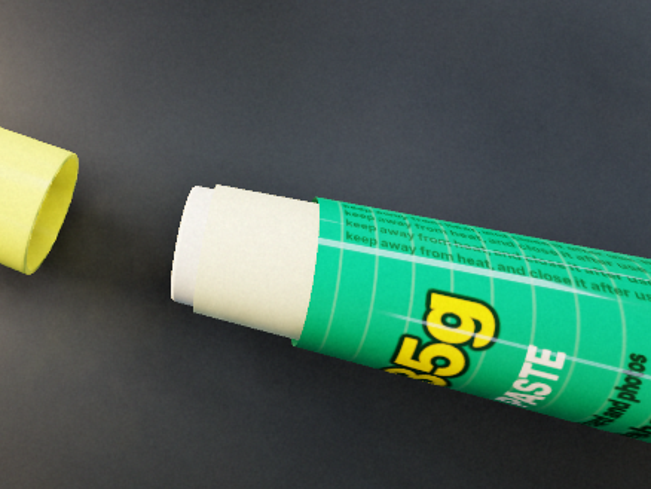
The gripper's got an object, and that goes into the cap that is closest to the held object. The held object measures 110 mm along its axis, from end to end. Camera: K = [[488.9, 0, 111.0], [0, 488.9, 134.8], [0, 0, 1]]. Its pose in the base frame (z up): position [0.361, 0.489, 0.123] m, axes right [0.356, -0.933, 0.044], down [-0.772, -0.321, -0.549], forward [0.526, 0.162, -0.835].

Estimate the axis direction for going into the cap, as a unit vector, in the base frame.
[0.00, 1.00, 0.00]

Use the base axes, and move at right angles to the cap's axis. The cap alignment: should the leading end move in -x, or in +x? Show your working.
Move down in the image ≈ 4.2 mm, along [-0.93, 0.00, -0.38]
Move away from the camera ≈ 6.3 mm, along [0.38, 0.00, -0.93]
x: 4.2 × -0.93 + 6.3 × 0.38 = -1.5 mm
=> -x

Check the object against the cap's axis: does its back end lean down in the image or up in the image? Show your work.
Leading end at (183, 241)
50 mm back along its center line: (447, 301)
If it were straight, that would be at (422, 331)
The difference has a component of 34.0 px up in the image
At about 5.24 px/mm, that's 34.0 / 5.24 = 6.5 mm
Its back end leans asin(6.5 / 50) = 7° that way, so its leading end points down in the image
=> up

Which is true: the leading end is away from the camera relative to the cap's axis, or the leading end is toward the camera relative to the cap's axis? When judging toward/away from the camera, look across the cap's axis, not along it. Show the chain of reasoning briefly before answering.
Leading end at (183, 241), cap at (53, 213)
Gap along the axis ≈ 30.4 mm
Pushed straight in, it lands at (54, 194)
Its miss has a component of 6.0 px toward the camera
Scale that way ≈ 0.95 px/mm
Offset = 6.0 / 0.95 = 6.3 mm
=> toward

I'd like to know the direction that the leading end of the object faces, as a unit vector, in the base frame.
[-0.06, 0.98, -0.19]

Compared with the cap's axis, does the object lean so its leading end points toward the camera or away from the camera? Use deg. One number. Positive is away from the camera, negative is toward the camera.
9

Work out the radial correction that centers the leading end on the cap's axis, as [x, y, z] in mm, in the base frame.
[-1.5, 0.0, -7.5]

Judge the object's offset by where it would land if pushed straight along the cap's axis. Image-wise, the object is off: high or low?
High

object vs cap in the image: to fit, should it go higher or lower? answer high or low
low

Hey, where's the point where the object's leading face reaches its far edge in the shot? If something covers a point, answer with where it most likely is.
(188, 243)

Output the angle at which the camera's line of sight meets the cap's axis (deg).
78 degrees

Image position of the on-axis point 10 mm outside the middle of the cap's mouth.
(92, 228)
